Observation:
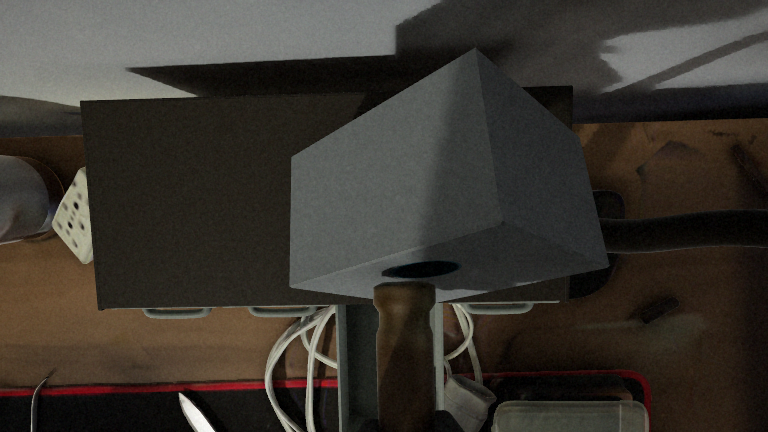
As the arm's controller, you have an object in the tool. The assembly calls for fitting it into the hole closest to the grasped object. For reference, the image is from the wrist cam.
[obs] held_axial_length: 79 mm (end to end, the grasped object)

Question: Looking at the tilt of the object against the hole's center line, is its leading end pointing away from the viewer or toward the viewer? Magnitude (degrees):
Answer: Toward, 10.8°
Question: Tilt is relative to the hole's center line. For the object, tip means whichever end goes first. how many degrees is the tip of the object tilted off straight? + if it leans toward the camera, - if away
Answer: +10.8°
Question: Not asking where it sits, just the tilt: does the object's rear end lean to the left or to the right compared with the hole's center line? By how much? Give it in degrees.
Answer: Left, 1.3°
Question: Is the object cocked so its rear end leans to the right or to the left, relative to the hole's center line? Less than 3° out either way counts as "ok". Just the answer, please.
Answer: ok
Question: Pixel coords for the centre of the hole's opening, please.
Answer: (425, 270)
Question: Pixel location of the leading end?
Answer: (403, 281)
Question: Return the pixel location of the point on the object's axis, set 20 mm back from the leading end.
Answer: (408, 369)
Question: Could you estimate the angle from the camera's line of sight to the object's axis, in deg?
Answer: 88.3°
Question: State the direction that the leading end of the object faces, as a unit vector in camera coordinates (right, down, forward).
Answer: [-0.05, -0.98, 0.17]
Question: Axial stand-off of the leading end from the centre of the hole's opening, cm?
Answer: 0.3 cm
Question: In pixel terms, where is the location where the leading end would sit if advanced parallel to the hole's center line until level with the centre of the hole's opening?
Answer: (403, 269)
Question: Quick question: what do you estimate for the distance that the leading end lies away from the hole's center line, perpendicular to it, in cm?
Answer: 0.6 cm
